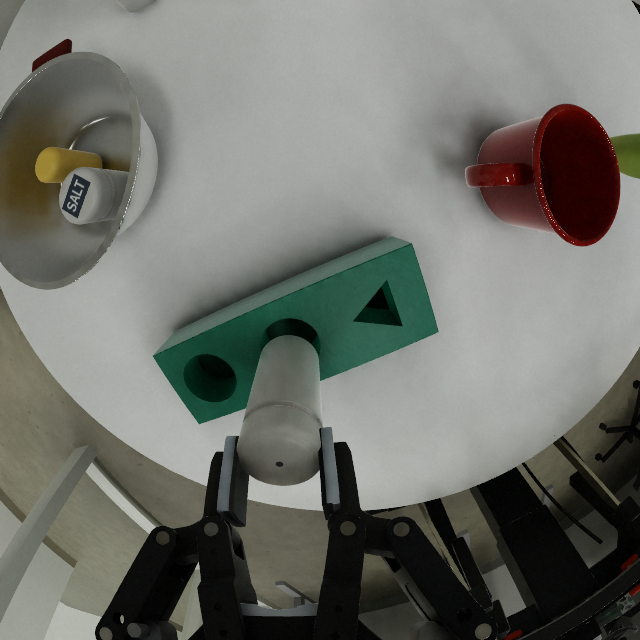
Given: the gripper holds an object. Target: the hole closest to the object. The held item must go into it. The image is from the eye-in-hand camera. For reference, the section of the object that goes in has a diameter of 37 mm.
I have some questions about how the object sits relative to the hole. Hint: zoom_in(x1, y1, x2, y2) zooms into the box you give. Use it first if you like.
zoom_in(140, 270, 410, 540)
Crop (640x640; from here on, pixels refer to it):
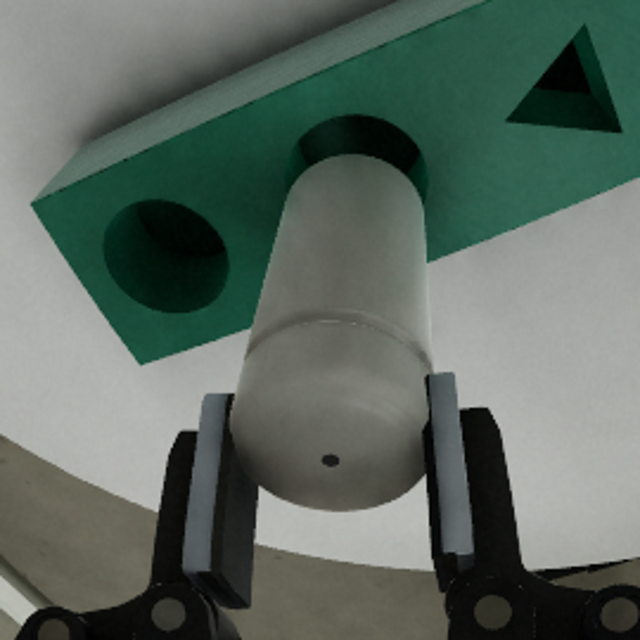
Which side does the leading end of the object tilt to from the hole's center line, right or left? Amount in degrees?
right, 1°
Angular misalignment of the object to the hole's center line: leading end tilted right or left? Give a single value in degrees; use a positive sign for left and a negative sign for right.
-1
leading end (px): (354, 213)
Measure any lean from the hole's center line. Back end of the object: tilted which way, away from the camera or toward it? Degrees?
Away from the camera, 2°
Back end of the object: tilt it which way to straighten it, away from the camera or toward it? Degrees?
Toward the camera, 2°
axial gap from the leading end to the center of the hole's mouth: 6.2 mm
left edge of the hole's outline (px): (284, 176)
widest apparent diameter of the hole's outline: 144 px
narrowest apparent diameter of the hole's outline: 129 px
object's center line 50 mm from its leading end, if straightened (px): (346, 323)
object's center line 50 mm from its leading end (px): (343, 330)
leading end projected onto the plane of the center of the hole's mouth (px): (355, 202)
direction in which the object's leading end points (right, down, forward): [-0.03, -0.38, 0.92]
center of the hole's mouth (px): (356, 182)
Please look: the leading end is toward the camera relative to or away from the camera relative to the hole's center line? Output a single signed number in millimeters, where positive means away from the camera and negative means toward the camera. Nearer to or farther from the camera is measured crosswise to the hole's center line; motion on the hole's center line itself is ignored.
6.2
